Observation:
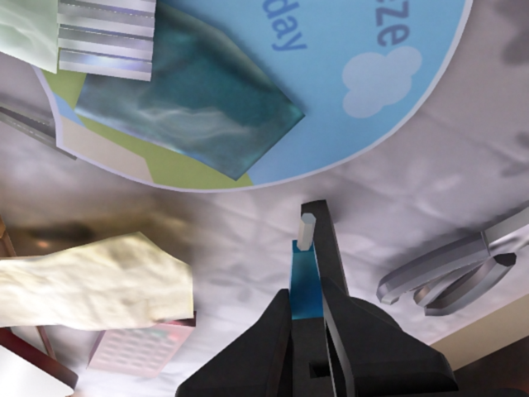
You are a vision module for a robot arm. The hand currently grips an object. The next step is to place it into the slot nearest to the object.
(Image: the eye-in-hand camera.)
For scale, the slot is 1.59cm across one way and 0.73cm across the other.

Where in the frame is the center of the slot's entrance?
[329, 366]

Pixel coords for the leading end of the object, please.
[306, 313]

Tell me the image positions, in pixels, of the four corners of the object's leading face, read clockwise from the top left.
[287, 307], [325, 306], [326, 318], [288, 319]

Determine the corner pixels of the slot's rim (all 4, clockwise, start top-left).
[308, 360], [349, 354], [351, 373], [309, 378]

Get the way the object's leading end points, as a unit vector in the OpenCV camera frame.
[0.08, 0.66, 0.74]

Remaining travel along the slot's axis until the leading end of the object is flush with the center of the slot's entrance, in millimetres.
27.1 mm

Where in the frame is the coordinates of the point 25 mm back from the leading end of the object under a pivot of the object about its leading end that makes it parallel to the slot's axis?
[289, 275]

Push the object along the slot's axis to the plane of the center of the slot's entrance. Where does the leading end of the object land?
[322, 346]

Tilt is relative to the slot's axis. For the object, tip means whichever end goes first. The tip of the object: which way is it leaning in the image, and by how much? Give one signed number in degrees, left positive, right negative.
11°

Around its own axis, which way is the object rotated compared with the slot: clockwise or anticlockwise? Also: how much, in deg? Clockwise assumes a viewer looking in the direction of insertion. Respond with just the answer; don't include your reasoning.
1° clockwise

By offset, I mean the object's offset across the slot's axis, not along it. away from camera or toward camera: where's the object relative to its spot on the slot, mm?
away from camera, 8.7 mm

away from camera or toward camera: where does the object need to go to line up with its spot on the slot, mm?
toward camera, 8.7 mm
